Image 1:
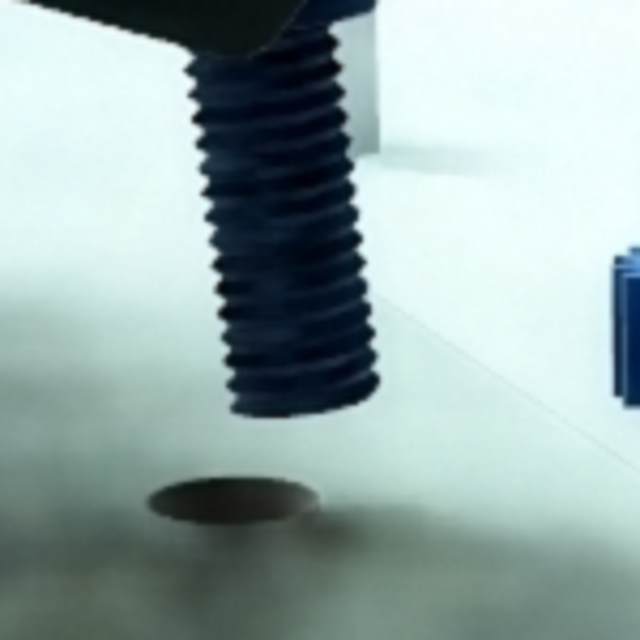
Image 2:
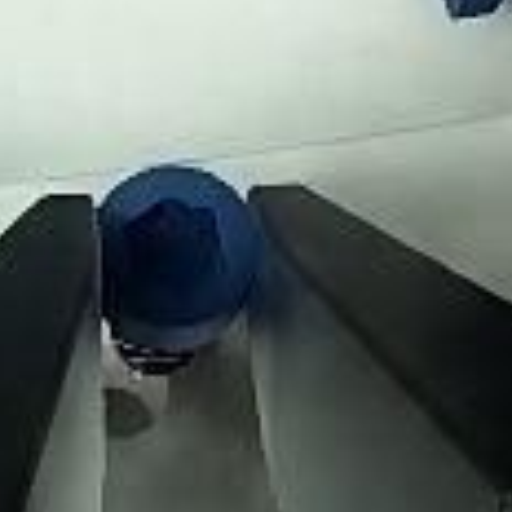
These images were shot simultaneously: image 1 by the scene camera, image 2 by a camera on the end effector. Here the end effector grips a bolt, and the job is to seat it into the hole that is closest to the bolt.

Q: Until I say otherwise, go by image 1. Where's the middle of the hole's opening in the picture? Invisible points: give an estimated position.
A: [234, 498]

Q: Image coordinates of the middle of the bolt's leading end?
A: [306, 398]

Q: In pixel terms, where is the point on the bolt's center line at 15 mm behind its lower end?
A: [270, 120]

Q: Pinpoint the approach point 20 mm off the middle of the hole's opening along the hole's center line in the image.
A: [222, 133]

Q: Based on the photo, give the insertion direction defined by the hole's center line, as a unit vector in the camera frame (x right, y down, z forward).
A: [-0.03, 0.96, 0.28]

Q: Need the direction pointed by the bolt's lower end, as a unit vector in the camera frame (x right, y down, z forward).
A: [0.07, 0.96, 0.28]

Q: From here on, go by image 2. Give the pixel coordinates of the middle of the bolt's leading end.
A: [155, 333]

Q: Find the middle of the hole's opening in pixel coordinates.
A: [119, 389]

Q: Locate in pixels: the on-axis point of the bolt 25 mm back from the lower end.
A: [172, 256]

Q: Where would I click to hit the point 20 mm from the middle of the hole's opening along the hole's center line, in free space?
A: [134, 320]

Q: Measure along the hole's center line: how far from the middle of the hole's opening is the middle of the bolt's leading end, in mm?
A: 6 mm

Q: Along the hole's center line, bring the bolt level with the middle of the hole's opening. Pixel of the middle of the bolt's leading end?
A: [149, 353]

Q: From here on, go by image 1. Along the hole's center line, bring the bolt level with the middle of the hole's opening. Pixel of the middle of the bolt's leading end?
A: [309, 508]

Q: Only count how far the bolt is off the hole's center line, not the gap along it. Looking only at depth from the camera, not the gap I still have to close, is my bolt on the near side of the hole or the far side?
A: It's on the near side.

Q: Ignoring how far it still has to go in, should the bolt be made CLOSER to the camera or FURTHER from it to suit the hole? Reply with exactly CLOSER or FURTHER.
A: FURTHER

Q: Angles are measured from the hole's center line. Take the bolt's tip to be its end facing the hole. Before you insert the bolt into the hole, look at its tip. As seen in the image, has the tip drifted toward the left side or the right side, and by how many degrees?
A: The right side, 6 degrees

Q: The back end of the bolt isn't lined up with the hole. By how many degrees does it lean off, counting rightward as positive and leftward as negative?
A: -6°

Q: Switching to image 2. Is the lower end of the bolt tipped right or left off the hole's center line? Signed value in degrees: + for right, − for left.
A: 1

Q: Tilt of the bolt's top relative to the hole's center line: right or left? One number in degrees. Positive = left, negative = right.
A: 1
